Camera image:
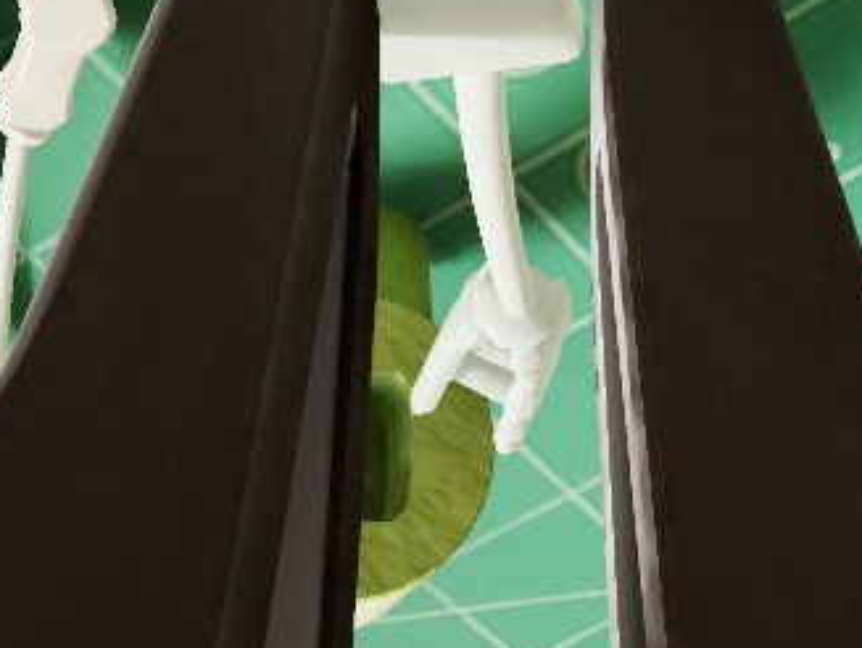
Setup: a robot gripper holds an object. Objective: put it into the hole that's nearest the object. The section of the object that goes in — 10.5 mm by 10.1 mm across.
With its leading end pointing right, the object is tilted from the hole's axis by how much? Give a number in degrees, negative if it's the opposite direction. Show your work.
Leading end at [481, 383]
30 mm back along its center line: [532, 317]
If it were straight, that would be at [542, 308]
The difference has a component of 10.2 px left
At about 13.78 px/mm, that's 10.2 / 13.78 = 0.7 mm
Its back end leans asin(0.7 / 30) = 1° that way, so its leading end points right
=> 1
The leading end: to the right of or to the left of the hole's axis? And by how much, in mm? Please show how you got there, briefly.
Leading end at [481, 383], hole at [341, 443]
Gap along the axis ≈ 25.0 mm
Pushed straight in, it lands at [442, 432]
Its miss has a component of 100.9 px right
Scale that way ≈ 10.81 px/mm
Offset = 100.9 / 10.81 = 9.3 mm
=> 9.3 mm right
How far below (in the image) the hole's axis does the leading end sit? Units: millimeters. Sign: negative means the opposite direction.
-1.3
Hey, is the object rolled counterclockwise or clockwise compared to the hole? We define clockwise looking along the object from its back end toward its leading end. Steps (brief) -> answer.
Across its leading end, its midline runs from [427, 357] to [536, 409]
Matched to the hole, that would run from [421, 379] to [541, 387]
So it's rolled about 22° clockwise
=> clockwise
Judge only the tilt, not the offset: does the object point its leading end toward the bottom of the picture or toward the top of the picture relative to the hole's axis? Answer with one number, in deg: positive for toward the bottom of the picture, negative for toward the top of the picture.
-1
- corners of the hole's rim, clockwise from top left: [274, 364], [417, 373], [409, 523], [263, 514]
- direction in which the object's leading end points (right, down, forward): [-0.15, 0.32, 0.94]
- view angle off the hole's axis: 10°
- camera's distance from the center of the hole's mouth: 22.8 cm
